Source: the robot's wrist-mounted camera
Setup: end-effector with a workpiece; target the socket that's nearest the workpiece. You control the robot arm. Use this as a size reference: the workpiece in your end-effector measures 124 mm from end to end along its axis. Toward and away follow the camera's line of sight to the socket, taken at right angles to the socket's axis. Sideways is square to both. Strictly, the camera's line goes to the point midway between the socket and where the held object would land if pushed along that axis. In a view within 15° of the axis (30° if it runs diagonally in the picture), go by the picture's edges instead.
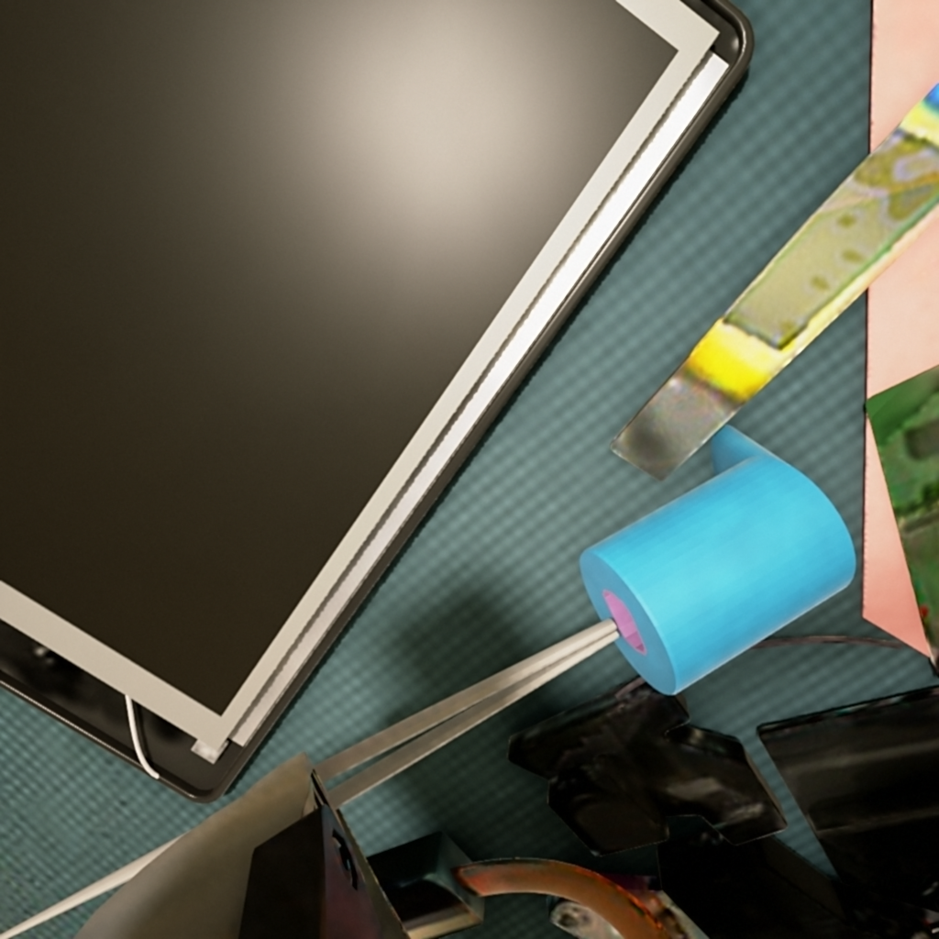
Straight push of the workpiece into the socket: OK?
Not yet. Shift the workpiece 5 mm towards the camera. Then push it straight in.

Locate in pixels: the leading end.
(614, 627)

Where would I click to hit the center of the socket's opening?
(624, 621)

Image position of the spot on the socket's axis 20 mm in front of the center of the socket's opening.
(526, 679)

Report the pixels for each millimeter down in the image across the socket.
6.0

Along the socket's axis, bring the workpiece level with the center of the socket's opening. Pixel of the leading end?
(618, 625)

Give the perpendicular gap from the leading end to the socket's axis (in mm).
5
